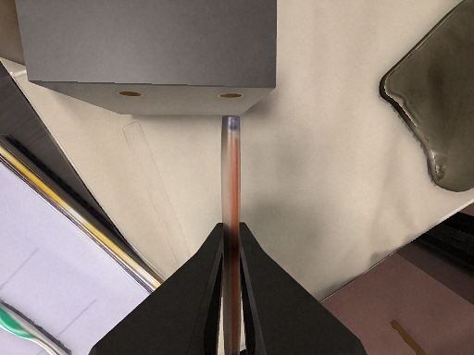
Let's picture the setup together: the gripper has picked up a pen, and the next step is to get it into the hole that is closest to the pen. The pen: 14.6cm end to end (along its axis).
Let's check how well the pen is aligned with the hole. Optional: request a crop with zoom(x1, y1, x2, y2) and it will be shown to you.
zoom(170, 70, 300, 200)
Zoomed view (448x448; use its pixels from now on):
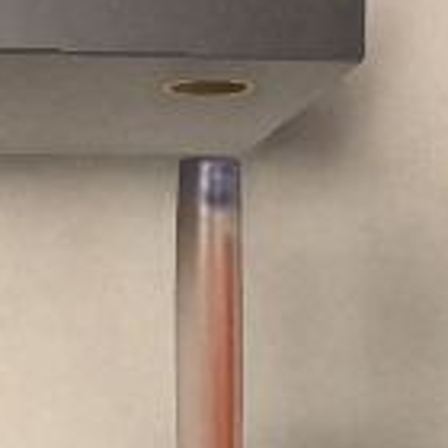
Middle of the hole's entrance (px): (209, 88)
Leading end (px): (209, 162)
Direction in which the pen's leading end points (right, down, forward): [0.00, -1.00, -0.05]
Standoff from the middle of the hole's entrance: 10.5 mm
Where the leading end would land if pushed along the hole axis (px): (208, 89)
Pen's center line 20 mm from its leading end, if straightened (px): (212, 296)

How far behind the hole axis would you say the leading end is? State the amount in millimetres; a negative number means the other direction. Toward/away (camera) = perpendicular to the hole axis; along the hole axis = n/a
0.6

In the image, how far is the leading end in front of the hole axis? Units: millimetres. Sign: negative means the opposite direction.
-0.6

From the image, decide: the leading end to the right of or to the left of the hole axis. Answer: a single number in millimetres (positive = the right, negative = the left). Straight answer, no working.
-0.2

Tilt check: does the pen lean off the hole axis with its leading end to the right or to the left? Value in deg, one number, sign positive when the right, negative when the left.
1

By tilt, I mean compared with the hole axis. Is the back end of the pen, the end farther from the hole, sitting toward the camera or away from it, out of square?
Toward the camera
